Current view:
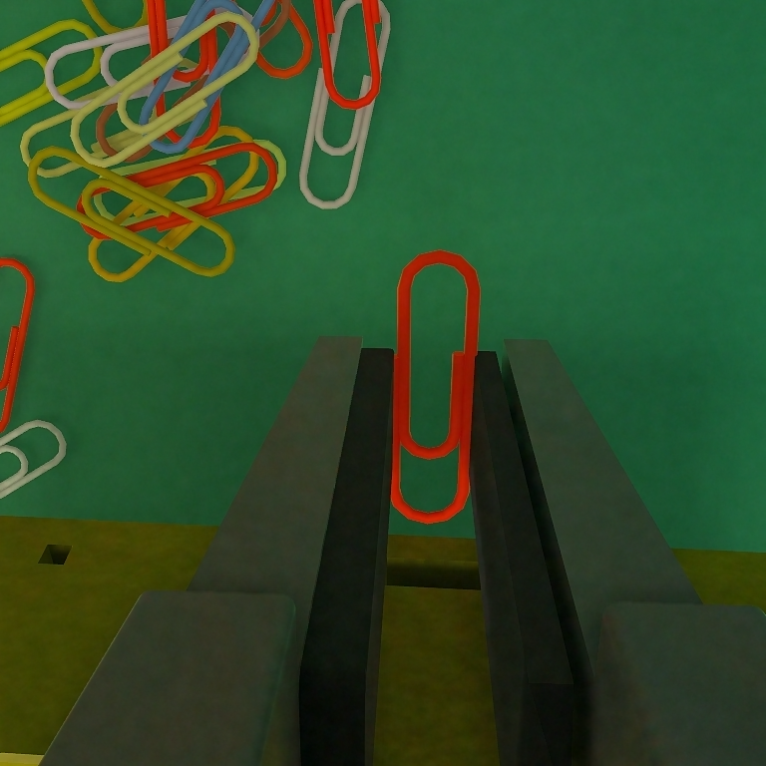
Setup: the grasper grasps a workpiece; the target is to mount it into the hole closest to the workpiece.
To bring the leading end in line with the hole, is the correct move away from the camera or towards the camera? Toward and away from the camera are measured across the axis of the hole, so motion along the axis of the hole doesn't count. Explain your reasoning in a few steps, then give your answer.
Leading end at (427, 523), hole at (436, 573)
Gap along the axis ≈ 2.8 mm
Pushed straight in, it lands at (426, 543)
Its miss has a component of 29.3 px away from the camera
Scale that way ≈ 7.47 px/mm
Offset = 29.3 / 7.47 = 3.9 mm
So: towards
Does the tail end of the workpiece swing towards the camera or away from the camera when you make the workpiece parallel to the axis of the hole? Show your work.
Leading end at (427, 523)
20 mm back along its center line: (432, 333)
If it were straight, that would be at (436, 354)
The difference has a component of 24.5 px away from the camera
At about 6.13 px/mm, that's 24.5 / 6.13 = 4.0 mm
Its tail end leans asin(4.0 / 20) = 12° that way, so its leading end points towards the camera
So: towards
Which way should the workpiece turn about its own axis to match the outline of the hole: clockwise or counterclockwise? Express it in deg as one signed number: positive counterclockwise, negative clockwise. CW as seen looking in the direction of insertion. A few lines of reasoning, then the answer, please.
Across its leading end, its midline runs from (398, 522) to (457, 524)
Matched to the hole, that would run from (398, 522) to (457, 524)
So it's rolled about 0°
So: 0
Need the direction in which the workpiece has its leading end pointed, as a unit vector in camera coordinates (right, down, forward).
[0.00, 0.92, 0.40]
